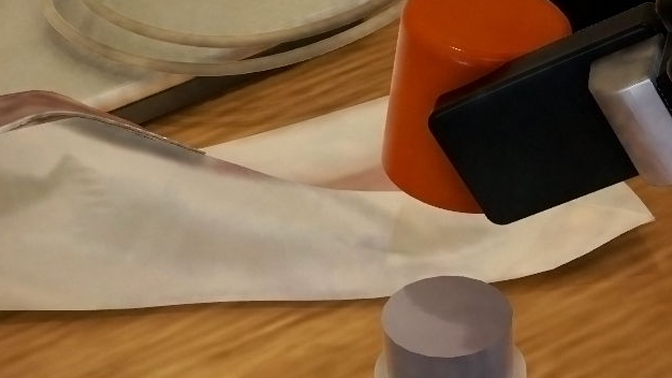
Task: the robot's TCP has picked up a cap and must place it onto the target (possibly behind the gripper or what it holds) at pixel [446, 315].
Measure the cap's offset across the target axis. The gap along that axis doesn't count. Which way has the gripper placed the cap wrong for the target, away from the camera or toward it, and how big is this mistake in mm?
Away from the camera, 13 mm.
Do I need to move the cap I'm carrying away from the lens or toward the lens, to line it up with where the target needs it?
I need to move it toward the lens.
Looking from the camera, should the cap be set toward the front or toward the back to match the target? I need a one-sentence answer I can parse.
It should be set toward the front.
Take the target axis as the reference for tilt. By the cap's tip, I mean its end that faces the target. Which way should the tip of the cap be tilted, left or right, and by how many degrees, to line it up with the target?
Right, 10 degrees
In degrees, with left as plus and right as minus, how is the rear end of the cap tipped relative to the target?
-10°
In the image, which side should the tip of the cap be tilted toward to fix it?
Right
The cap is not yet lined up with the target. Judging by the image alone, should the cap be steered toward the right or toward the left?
Toward the left
